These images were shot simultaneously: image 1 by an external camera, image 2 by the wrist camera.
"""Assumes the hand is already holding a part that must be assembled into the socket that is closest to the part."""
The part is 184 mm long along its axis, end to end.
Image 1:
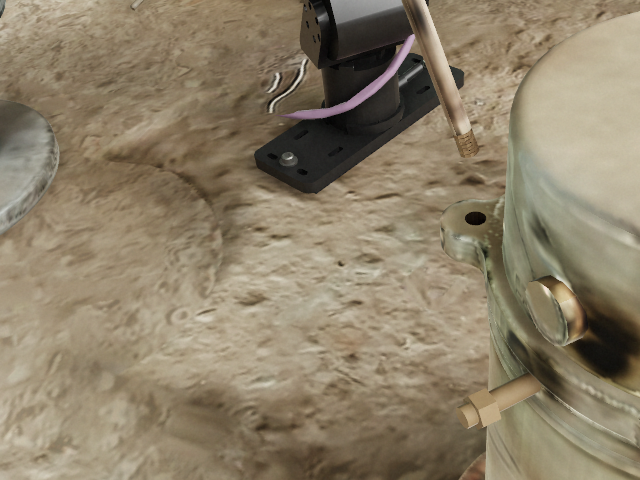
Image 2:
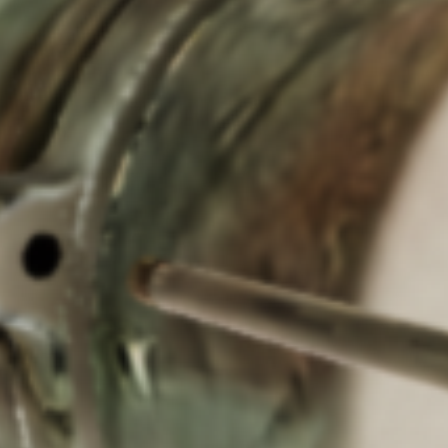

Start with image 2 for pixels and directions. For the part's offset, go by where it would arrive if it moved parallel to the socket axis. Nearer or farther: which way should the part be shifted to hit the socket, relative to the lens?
Farther
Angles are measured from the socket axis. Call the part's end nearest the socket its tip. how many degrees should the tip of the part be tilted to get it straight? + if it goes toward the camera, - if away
+19°
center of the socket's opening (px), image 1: (475, 218)
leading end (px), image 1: (470, 153)
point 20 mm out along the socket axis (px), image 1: (476, 161)
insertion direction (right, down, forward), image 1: [0.12, 0.74, 0.66]
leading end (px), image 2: (146, 278)
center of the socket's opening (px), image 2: (41, 255)
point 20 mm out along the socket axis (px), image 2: (146, 280)
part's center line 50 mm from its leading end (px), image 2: (340, 332)
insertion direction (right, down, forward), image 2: [-0.77, -0.09, 0.63]
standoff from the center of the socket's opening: 21.9 mm
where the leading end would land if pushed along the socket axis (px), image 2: (30, 251)
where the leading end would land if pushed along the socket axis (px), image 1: (469, 216)
